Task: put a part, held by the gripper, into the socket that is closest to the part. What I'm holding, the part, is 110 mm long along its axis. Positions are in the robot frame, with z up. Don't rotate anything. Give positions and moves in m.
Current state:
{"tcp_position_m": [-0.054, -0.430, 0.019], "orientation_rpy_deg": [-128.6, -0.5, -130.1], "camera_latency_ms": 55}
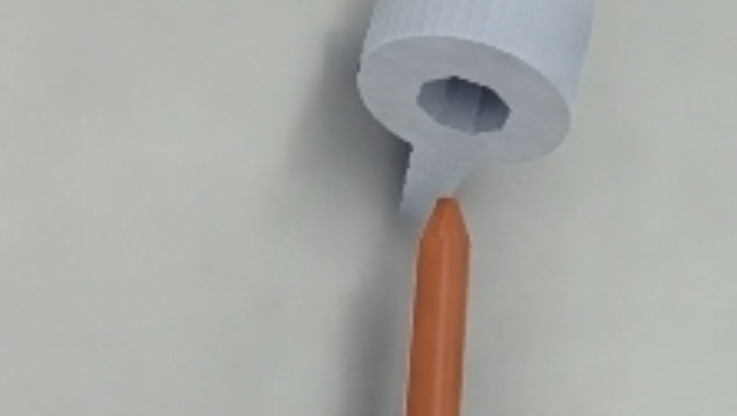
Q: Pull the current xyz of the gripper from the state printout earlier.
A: [-0.054, -0.430, 0.019]
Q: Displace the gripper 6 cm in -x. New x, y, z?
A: [-0.114, -0.430, 0.019]
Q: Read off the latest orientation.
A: [-128.6, -0.5, -130.1]
